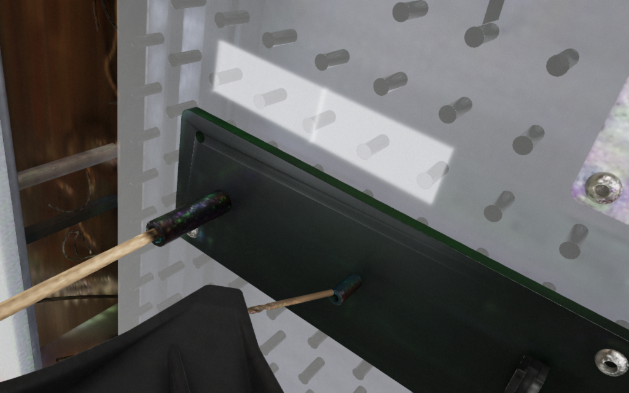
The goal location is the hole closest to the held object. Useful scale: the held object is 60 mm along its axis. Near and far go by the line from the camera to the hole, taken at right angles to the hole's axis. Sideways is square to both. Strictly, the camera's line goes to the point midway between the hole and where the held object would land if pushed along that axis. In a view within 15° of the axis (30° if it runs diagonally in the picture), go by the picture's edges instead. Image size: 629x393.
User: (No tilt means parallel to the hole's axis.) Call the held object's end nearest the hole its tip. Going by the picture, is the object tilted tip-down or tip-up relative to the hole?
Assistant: tip-down

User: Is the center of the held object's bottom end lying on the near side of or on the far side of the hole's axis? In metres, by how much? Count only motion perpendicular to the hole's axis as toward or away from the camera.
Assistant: Near side, 0.003 m

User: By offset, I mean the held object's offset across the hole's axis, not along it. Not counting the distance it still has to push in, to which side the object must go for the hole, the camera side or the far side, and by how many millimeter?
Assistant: To the far side, 3 mm.

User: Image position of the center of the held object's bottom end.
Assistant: [332, 292]

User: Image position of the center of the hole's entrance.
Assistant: [334, 298]

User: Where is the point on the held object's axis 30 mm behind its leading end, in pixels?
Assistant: [268, 306]

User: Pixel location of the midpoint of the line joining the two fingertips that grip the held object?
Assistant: [219, 293]

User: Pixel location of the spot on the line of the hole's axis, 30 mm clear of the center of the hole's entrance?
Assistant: [285, 341]

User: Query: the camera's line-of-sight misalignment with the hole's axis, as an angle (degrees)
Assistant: 46°

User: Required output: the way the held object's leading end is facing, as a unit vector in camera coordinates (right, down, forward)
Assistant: [0.72, -0.04, 0.69]

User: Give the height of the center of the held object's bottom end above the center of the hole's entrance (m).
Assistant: 0.002 m

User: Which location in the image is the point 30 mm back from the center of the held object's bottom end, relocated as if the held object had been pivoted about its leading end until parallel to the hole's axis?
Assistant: [281, 335]
